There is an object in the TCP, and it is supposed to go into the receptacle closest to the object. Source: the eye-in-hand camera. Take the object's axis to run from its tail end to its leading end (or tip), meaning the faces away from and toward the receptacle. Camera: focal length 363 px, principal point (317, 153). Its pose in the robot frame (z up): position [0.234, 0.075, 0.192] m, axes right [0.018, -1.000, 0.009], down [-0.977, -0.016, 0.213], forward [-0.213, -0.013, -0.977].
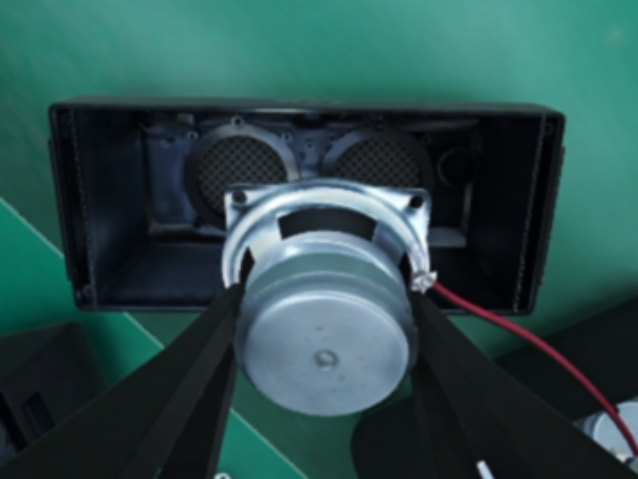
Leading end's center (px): (325, 266)
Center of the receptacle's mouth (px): (307, 217)
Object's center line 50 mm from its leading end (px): (325, 422)
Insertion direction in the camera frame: [-0.01, -0.21, 0.98]
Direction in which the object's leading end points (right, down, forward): [0.02, -0.34, 0.94]
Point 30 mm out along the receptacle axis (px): (305, 249)
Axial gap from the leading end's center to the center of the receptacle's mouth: 40.0 mm
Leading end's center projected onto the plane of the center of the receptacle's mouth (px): (322, 219)
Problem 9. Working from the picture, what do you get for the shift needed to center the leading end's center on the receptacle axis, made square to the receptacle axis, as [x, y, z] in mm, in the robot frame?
[1.1, 6.7, 0.0]
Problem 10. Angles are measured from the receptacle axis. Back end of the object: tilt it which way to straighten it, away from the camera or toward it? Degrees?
Toward the camera, 8°
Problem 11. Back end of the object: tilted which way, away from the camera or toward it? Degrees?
Away from the camera, 8°
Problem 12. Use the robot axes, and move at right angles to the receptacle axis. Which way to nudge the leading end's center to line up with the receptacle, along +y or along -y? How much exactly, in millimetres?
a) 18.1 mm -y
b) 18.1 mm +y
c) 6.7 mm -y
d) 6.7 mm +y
d
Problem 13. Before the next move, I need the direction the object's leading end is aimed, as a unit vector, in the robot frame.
[0.13, -0.03, -0.99]
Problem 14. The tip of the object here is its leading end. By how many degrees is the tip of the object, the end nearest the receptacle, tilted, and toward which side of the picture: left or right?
2° to the right
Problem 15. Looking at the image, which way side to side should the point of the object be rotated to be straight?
Left
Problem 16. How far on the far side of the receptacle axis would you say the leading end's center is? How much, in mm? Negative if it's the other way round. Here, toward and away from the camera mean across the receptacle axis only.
+1.2
